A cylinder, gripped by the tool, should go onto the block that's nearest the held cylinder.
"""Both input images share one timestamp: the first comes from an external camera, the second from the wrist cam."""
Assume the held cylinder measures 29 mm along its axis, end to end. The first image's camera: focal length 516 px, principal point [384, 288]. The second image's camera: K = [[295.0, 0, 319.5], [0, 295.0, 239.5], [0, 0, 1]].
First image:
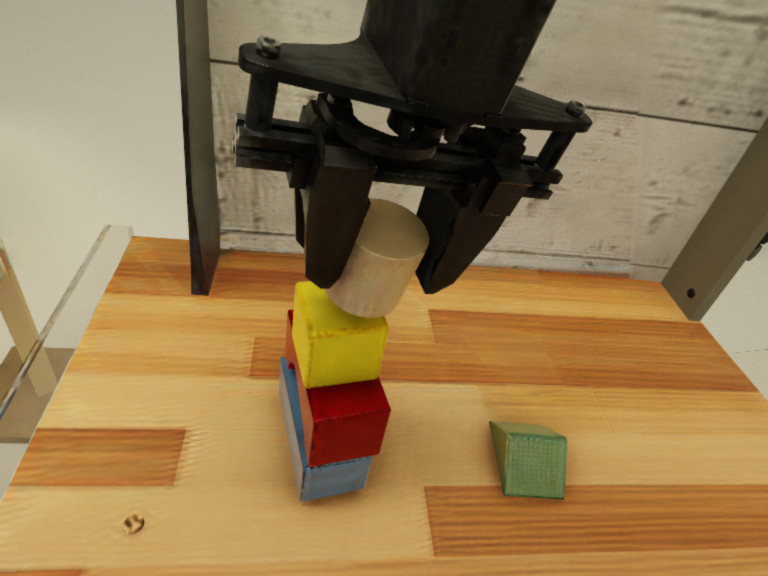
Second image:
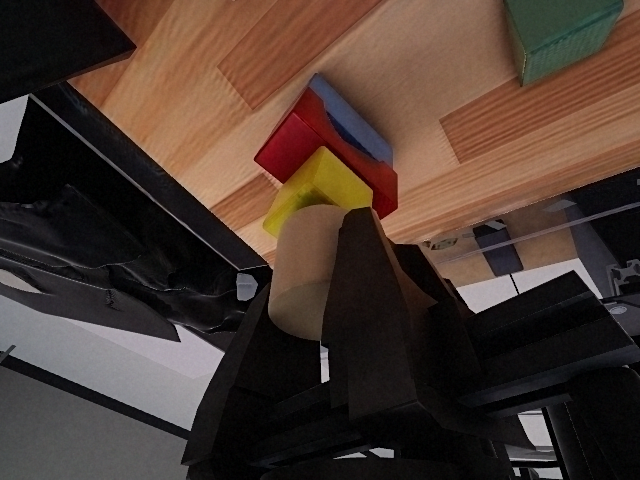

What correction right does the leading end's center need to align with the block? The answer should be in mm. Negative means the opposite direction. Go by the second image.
-3.8

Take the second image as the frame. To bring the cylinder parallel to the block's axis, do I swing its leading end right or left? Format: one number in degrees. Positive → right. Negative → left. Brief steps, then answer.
Leading end at [322, 239]
20 mm back along its center line: [323, 287]
If it were straight, that would be at [310, 287]
The difference has a component of 12.9 px right
At about 3.55 px/mm, that's 12.9 / 3.55 = 3.6 mm
Its tail end leans asin(3.6 / 20) = 10° that way, so its leading end points left
So: 10

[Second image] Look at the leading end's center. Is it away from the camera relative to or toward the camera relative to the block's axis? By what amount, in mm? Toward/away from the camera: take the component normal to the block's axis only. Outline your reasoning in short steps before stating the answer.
The second image: leading end at [322, 239], block at [312, 233]
The first image: leading end at [361, 287], block at [340, 302]
Let g be the gap along the axis, d the offset away from the second image's camera, and s the offset to the right in the second image
s ≈ 3.8 mm
In the second image it looks 0.9 mm out along the axis: 0.7 g + 0.72 d - 0.02 s = 0.9
In the first image it looks 6.5 mm out along the axis: 0.74 g - 0.49 d - 0.45 s = 6.5
Solving: g = 7.3 mm, d = -5.7 mm
So: 5.7 mm toward

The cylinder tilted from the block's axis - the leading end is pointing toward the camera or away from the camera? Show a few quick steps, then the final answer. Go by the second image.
Leading end at [322, 239]
20 mm back along its center line: [323, 287]
If it were straight, that would be at [310, 287]
The difference has a component of 2.1 px toward the camera
At about 2.11 px/mm, that's 2.1 / 2.11 = 1.0 mm
Its tail end leans asin(1.0 / 20) = 3° that way, so its leading end points away from the camera
So: Away
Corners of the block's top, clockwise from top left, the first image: [294, 280], [367, 274], [390, 326], [310, 335]
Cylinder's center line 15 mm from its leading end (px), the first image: [374, 257]
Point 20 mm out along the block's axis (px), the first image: [346, 259]
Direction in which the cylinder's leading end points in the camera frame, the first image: [-0.31, 0.66, 0.68]
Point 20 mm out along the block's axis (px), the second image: [299, 275]
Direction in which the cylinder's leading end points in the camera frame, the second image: [-0.01, -0.69, 0.73]
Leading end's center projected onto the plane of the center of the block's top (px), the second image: [326, 224]
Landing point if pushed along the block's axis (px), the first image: [359, 302]

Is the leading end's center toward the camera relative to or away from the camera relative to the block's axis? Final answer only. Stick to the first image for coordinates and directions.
Away
